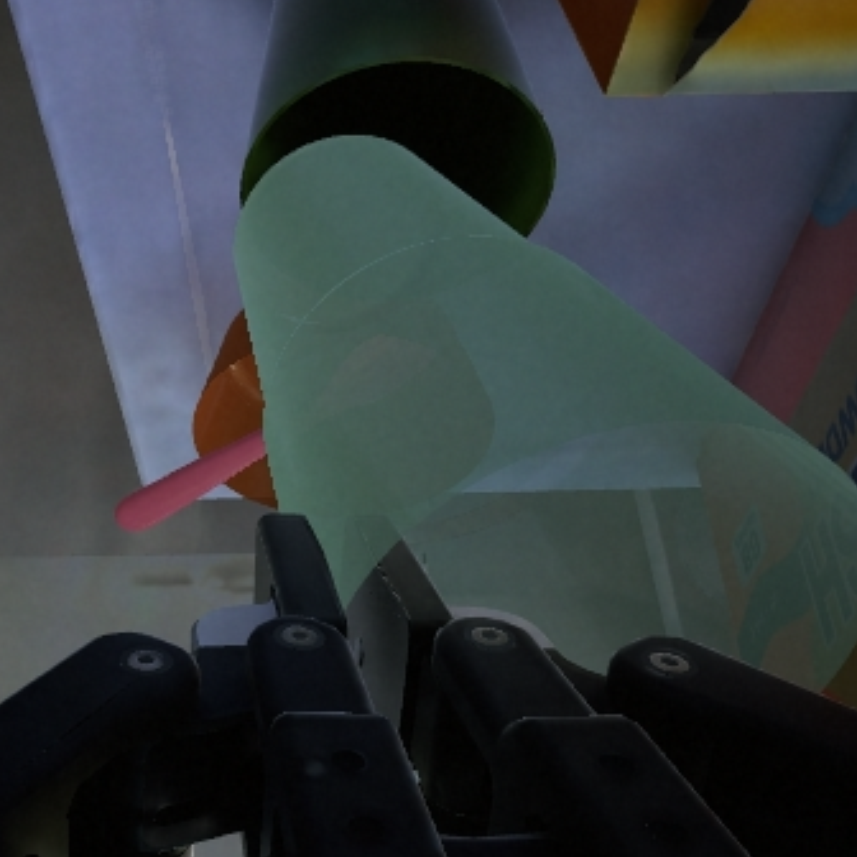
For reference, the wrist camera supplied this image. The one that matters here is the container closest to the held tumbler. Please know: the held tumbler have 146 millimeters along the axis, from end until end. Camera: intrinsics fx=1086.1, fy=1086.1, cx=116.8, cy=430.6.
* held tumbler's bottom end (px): (336, 235)
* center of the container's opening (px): (393, 192)
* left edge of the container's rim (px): (244, 207)
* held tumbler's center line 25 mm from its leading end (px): (363, 279)
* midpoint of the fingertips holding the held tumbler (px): (321, 572)
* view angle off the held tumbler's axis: 28.3°
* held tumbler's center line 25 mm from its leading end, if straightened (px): (338, 306)
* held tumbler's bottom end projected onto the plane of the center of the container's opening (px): (335, 204)
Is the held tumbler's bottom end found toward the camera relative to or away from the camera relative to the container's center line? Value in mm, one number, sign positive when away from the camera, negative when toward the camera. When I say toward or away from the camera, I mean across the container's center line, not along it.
+2.1
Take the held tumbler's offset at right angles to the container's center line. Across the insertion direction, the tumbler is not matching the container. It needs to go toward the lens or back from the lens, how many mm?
Toward the lens, 2.1 mm.
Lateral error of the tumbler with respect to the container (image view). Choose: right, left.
Left
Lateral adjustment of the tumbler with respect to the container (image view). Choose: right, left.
Right
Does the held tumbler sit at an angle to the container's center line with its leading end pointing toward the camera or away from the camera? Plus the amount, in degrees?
16.1° away
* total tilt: 21.3°
